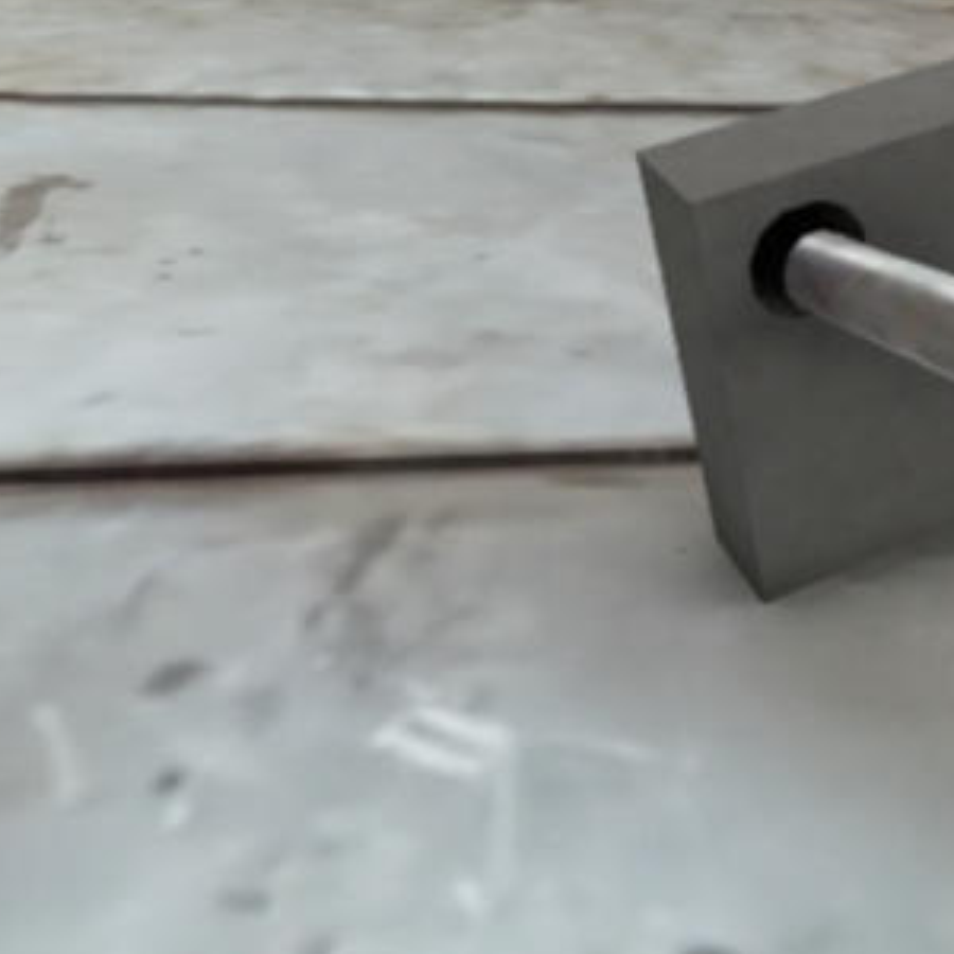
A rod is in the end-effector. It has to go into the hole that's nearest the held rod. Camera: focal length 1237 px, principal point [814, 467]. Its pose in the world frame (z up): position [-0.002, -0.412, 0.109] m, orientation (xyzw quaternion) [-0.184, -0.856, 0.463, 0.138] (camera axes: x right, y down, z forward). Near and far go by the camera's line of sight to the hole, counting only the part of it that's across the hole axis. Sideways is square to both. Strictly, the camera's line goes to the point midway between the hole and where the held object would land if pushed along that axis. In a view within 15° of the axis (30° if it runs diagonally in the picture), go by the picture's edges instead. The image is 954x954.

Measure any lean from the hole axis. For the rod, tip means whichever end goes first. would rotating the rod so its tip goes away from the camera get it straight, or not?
no

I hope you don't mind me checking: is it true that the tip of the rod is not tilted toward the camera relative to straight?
Yes

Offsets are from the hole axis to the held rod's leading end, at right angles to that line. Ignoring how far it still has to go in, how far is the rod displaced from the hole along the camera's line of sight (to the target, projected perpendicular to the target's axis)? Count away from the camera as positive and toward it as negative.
+1 mm

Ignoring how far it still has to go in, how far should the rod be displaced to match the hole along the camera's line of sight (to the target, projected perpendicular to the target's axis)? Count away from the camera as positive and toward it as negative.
-1 mm

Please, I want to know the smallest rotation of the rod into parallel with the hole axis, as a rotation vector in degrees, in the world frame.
[-10, 0, 1]

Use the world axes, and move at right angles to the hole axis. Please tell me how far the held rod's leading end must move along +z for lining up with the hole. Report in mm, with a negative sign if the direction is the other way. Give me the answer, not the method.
1

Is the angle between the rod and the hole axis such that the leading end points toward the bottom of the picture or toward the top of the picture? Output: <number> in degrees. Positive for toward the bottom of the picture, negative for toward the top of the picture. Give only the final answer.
6.4
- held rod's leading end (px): [819, 271]
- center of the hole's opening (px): [809, 260]
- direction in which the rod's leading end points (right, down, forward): [-0.42, -0.35, 0.83]
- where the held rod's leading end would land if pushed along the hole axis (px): [813, 265]
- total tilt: 10.1°
